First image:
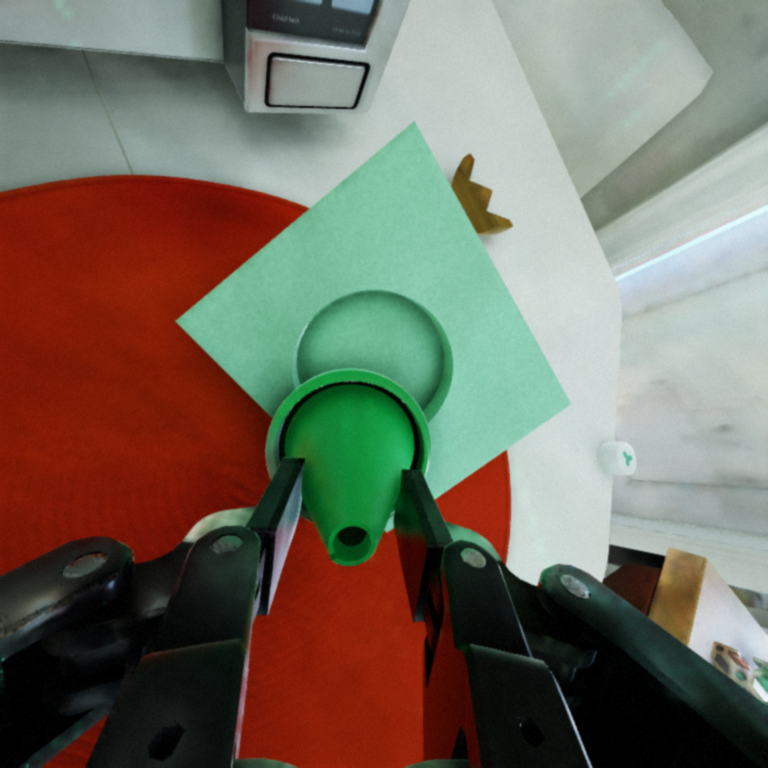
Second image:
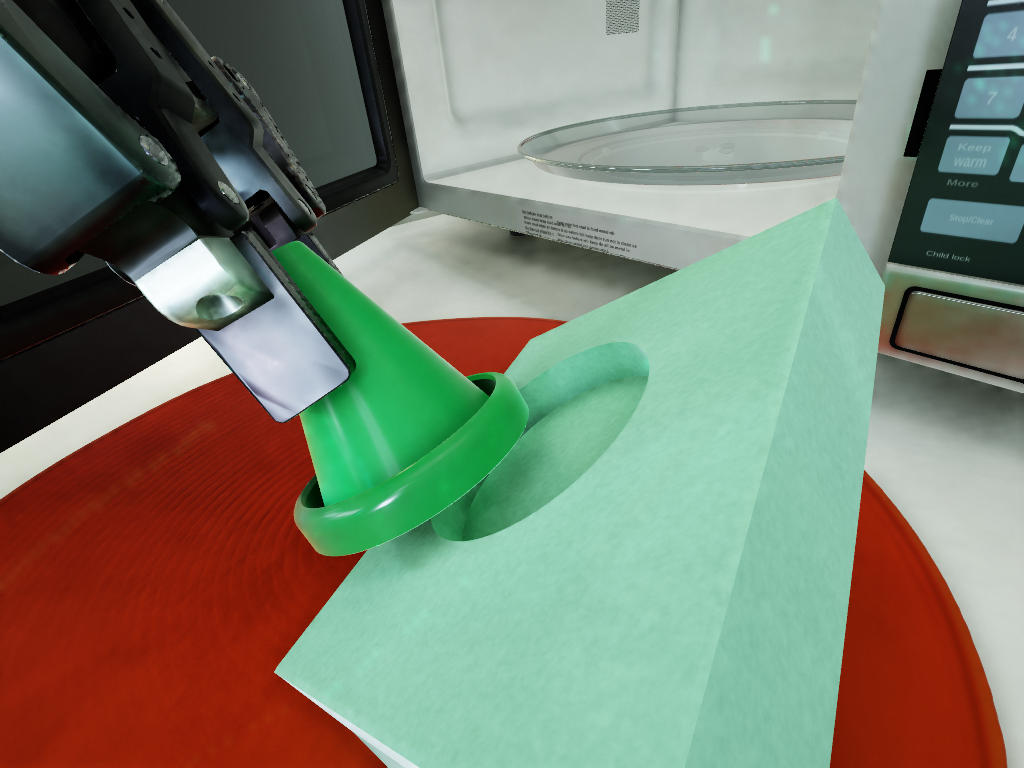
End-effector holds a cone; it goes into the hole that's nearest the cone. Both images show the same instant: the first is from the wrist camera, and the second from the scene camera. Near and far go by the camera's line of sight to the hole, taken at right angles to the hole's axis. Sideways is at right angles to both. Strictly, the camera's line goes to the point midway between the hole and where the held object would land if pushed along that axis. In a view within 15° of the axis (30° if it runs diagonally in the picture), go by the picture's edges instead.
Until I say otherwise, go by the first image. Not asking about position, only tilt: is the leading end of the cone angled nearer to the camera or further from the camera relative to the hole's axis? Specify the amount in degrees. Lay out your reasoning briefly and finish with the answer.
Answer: Leading end at (350, 445)
50 mm back along its center line: (351, 502)
If it were straight, that would be at (354, 528)
The difference has a component of 24.8 px nearer to the camera
At about 2.77 px/mm, that's 24.8 / 2.77 = 9.0 mm
Its tail end leans asin(9.0 / 50) = 10° that way, so its leading end points further from the camera
Final answer: 10 deg further

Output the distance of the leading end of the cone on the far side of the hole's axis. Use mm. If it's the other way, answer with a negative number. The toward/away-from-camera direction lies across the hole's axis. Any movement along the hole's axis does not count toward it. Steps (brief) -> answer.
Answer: The first image: leading end at (350, 445), hole at (375, 373)
The second image: leading end at (422, 467), hole at (532, 431)
Let g be the gap along the axis, d the offset away from the first image's camera, and s the offset to the right in the first image
s ≈ -15.8 mm
In the first image it looks 26.9 mm out along the axis: 0.29 g + 0.94 d + 0.18 s = 26.9
In the second image it looks 12.9 mm out along the axis: 0.93 g - 0.04 d - 0.37 s = 12.9
Solving: g = 8.8 mm, d = 28.9 mm
Final answer: 28.9
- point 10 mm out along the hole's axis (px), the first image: (377, 380)
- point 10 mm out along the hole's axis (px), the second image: (509, 404)
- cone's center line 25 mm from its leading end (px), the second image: (374, 395)
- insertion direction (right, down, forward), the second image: [0.63, 0.73, 0.28]
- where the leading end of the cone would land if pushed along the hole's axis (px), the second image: (443, 488)
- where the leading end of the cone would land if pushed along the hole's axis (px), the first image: (350, 436)
